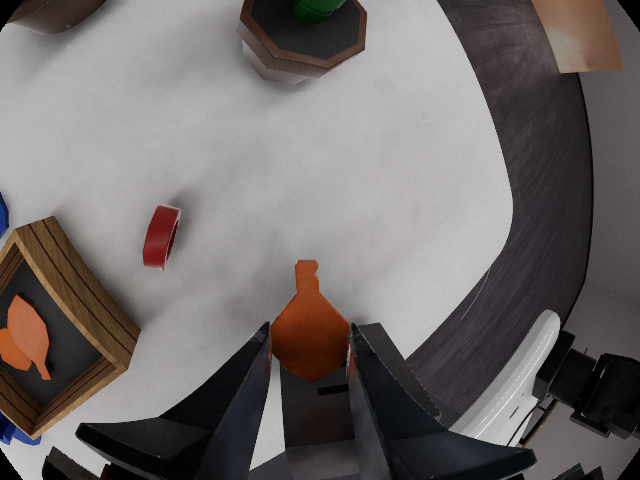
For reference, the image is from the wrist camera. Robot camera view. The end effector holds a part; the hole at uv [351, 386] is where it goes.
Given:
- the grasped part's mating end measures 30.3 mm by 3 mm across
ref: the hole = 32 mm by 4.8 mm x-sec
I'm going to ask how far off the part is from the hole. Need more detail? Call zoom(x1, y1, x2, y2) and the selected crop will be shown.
zoom(180, 240, 410, 470)
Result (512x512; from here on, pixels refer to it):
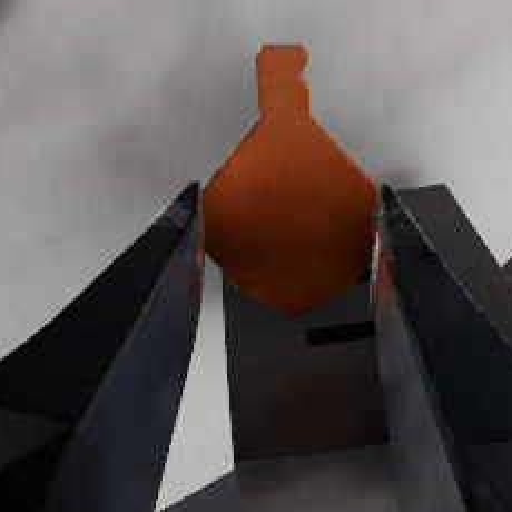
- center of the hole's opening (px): [382, 326]
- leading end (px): [295, 314]
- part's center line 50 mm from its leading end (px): [283, 91]
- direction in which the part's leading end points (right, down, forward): [0.03, 0.96, 0.27]
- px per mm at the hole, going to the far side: 3.4
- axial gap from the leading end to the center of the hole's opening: 7 mm
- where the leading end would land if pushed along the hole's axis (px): [297, 335]
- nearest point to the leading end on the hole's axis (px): [383, 305]
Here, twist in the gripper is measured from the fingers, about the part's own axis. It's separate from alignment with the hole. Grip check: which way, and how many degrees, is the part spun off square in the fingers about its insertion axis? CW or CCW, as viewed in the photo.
CCW 2°
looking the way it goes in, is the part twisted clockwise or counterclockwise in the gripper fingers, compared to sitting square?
counterclockwise
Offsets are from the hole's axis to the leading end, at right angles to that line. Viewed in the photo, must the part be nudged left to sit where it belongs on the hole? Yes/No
No
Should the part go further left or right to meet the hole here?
right
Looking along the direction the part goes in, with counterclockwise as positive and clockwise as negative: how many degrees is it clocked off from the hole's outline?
-8°
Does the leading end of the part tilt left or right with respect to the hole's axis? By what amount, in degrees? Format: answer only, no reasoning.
left, 1°
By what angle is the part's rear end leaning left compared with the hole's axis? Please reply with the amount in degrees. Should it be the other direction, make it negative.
-1
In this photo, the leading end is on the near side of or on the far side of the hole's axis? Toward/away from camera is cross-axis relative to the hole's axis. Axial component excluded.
near side
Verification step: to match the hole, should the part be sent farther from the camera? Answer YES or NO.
YES
